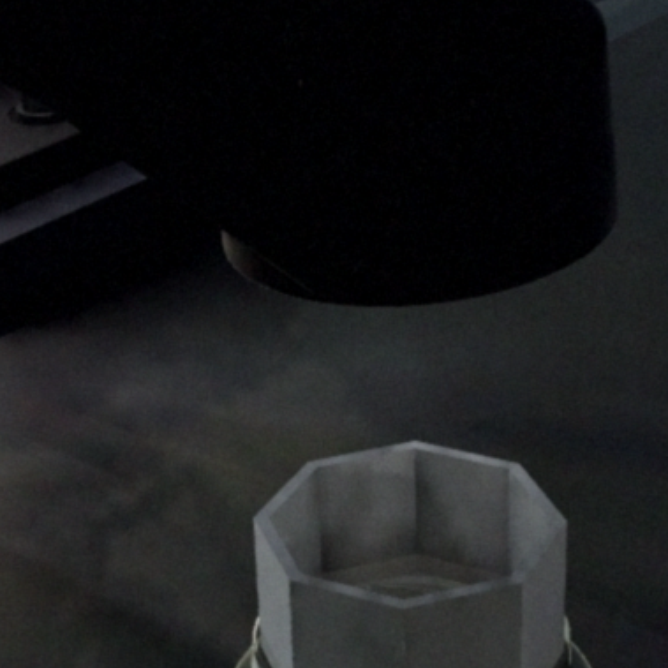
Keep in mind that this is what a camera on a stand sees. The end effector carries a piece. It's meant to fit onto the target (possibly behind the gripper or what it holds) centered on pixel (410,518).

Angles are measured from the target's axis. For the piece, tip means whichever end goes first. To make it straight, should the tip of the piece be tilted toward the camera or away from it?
The tip should be tilted 2° away from the camera.
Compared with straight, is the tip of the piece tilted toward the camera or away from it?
The tip is tilted 2° toward the camera.
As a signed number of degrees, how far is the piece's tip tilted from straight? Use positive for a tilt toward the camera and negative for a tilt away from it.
+2°
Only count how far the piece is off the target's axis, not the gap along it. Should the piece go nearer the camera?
No
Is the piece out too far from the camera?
No
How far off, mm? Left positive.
-1.6 mm
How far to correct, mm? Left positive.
1.6 mm
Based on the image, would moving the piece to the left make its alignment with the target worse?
No
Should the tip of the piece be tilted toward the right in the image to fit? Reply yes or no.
no
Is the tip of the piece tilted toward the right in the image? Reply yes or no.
yes
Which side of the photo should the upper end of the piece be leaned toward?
The right.
